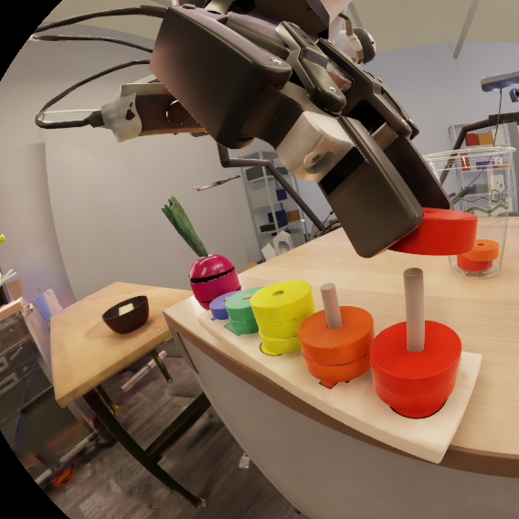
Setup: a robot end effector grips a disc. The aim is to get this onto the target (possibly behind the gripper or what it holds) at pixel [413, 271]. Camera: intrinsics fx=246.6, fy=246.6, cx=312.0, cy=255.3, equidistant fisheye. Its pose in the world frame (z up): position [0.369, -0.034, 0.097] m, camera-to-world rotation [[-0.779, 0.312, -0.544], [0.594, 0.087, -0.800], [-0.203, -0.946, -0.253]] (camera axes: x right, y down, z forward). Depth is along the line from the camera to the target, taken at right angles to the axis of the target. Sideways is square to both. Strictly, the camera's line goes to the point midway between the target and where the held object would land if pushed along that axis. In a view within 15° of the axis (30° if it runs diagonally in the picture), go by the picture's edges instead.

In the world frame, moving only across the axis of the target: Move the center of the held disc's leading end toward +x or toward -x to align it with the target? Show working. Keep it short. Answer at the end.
Move to the right ≈ -4.0 mm, along [-0.51, 0.86, 0.00]
Move away from the viewer ≈ -4.9 mm, along [-0.86, -0.51, 0.00]
x: -4.0 × -0.51 + -4.9 × -0.86 = 6.3 mm
Answer: +x
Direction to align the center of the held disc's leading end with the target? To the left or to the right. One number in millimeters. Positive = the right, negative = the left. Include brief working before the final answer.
Leading end at [422, 241], target at [413, 271]
Gap along the axis ≈ 8.4 mm
Pushed straight on, it lands at [424, 264]
Its miss has a component of 11.4 px to the right
Scale that way ≈ 2.87 px/mm
Offset = 11.4 / 2.87 = 4.0 mm
Answer: -4.0
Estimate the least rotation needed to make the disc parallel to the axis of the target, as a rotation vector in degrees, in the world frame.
[6, 7, 0]
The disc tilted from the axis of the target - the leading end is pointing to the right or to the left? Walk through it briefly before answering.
Leading end at [422, 241]
10 mm back along its center line: [423, 211]
If it were straight, that would be at [419, 212]
The difference has a component of 4.5 px to the right
At about 2.94 px/mm, that's 4.5 / 2.94 = 1.5 mm
Its top leans asin(1.5 / 10) = 9° that way, so its leading end points to the left
Answer: Left
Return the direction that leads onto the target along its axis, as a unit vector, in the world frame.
[0.00, 0.00, -1.00]
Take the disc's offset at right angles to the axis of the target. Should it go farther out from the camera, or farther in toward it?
Farther in toward the camera, 4.9 mm.
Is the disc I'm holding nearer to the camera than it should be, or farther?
It's farther than it should be.
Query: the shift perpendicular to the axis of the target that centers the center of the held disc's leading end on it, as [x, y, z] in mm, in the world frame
[6.3, -0.9, 0.0]
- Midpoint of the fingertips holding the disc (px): [419, 233]
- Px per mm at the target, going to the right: 2.9
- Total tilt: 9°
